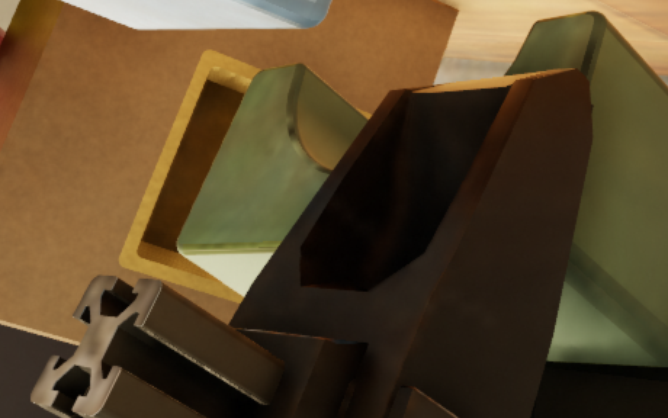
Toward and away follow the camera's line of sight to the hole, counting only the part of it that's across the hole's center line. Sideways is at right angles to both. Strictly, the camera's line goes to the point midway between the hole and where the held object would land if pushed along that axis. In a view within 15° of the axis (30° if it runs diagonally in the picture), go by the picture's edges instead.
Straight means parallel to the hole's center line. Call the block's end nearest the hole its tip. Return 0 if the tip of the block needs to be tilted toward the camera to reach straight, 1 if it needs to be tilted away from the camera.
1

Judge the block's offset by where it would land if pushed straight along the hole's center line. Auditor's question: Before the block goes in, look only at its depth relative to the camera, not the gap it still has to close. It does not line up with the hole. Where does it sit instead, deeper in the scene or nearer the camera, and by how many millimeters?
Nearer the camera, 7 mm

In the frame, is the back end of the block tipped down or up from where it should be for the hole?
up

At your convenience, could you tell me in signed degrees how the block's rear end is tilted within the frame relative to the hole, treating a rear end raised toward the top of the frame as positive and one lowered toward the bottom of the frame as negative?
+15.3°

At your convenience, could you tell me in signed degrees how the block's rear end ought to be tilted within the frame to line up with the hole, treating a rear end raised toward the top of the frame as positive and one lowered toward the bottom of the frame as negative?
-15.3°

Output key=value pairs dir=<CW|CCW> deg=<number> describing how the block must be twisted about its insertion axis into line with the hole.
dir=CCW deg=12.4

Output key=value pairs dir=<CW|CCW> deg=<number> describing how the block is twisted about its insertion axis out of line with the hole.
dir=CW deg=12.4
